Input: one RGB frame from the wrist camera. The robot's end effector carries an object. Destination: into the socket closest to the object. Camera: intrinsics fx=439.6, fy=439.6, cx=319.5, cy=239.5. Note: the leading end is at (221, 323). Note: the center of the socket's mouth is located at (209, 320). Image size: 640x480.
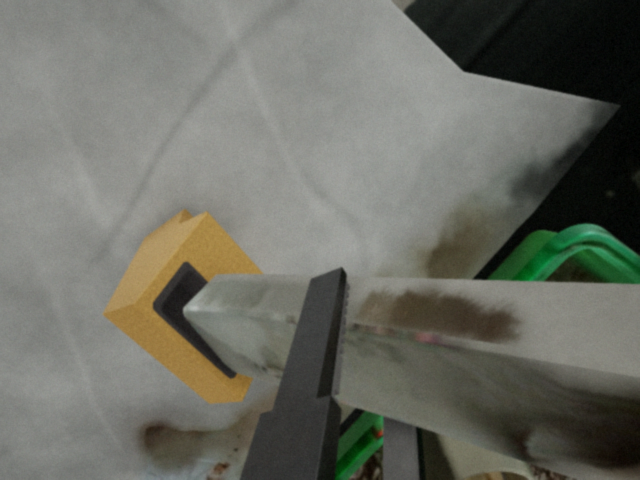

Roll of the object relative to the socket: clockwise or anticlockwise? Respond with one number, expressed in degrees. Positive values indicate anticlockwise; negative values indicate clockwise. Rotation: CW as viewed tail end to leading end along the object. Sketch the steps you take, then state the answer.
Across its leading end, its midline runs from (204, 341) to (237, 306)
Matched to the socket, that would run from (205, 343) to (236, 304)
So it's rolled about 5° clockwise
Answer: -5
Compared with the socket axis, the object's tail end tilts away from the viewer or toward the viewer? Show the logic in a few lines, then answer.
Leading end at (221, 323)
50 mm back along its center line: (281, 334)
If it were straight, that would be at (291, 307)
The difference has a component of 12.3 px toward the viewer
At about 1.53 px/mm, that's 12.3 / 1.53 = 8.0 mm
Its tail end leans asin(8.0 / 50) = 9° that way, so its leading end points away from the viewer
Answer: Toward
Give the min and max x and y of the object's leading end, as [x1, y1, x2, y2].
[180, 278, 257, 367]
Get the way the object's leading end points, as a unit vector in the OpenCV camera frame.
[-0.69, 0.04, 0.72]
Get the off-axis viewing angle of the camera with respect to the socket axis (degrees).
38 degrees
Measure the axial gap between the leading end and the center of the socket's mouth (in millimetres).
8.2 mm
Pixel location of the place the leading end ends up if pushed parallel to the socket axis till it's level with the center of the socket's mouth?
(211, 325)
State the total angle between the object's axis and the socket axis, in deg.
15 degrees
